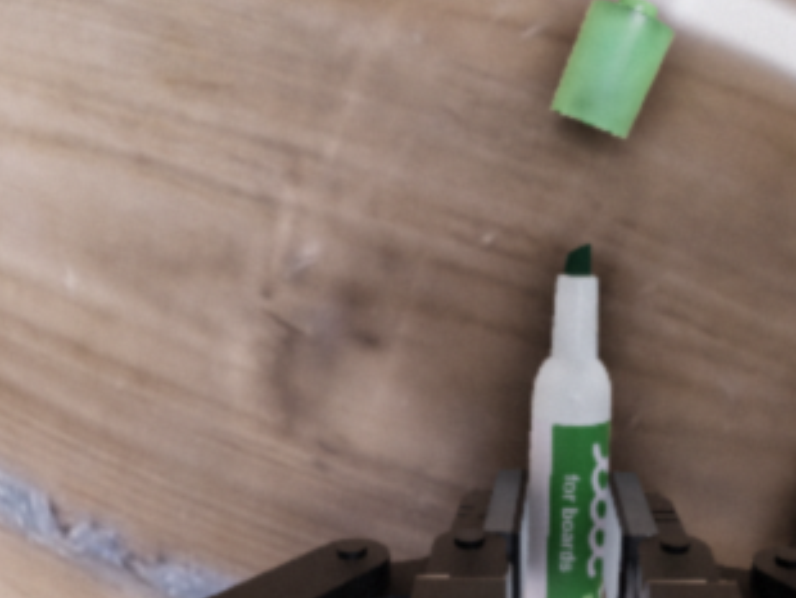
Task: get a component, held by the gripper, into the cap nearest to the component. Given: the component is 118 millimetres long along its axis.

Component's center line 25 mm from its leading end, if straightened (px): (537, 354)
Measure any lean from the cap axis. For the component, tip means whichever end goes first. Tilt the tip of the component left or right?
Right
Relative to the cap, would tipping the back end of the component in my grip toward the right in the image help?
No
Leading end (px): (583, 243)
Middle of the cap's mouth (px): (588, 123)
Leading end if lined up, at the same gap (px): (545, 228)
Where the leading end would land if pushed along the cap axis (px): (626, 139)
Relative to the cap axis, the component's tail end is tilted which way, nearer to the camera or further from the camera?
Nearer
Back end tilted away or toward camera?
toward
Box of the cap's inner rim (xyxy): [564, 114, 610, 132]
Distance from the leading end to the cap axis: 8.1 mm
